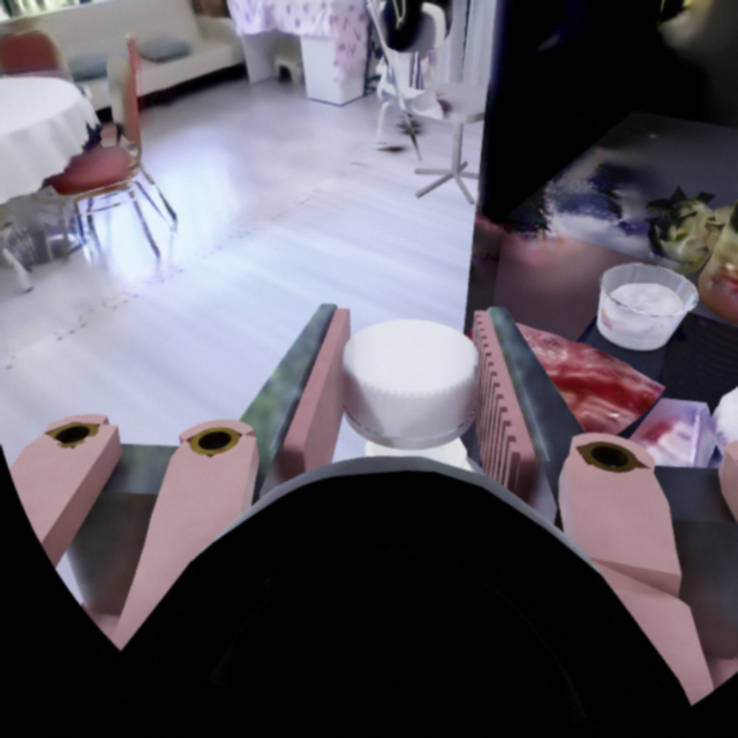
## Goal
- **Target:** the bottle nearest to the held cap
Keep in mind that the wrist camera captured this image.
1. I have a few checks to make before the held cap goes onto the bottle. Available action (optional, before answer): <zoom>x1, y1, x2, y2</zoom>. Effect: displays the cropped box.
<zoom>270, 310, 510, 550</zoom>
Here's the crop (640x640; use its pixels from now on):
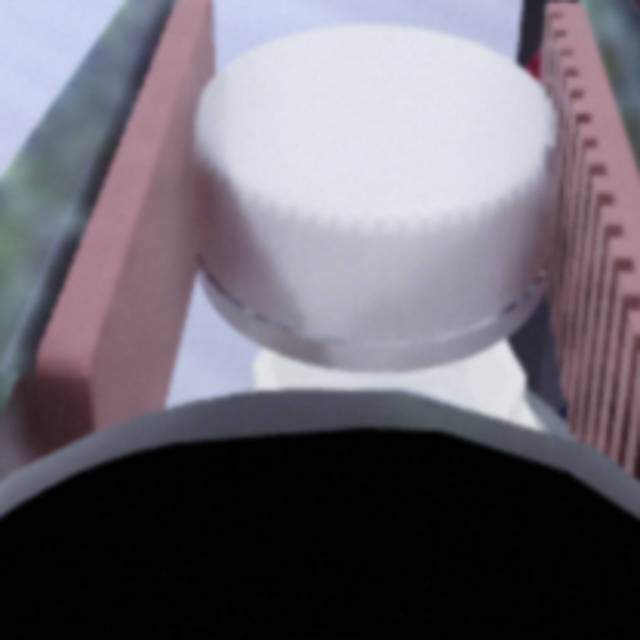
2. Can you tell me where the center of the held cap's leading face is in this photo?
[370, 253]
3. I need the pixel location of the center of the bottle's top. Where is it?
[388, 370]
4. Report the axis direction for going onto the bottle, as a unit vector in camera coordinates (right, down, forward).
[0.05, 0.72, 0.69]
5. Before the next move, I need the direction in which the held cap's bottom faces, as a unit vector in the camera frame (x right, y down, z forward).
[0.02, 0.83, 0.56]
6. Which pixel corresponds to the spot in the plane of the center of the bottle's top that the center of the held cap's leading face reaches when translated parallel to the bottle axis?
[370, 356]
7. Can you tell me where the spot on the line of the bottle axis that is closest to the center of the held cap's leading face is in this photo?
[390, 267]
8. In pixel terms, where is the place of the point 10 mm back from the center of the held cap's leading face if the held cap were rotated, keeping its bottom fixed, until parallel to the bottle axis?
[371, 171]
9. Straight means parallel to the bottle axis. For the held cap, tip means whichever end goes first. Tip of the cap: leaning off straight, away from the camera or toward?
Toward
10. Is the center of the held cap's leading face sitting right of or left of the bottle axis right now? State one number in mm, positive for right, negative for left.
-1.7
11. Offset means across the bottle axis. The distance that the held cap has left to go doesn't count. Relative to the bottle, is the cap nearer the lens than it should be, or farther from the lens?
Farther
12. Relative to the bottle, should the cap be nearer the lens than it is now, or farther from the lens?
Nearer
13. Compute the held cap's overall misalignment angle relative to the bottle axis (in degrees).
9.8
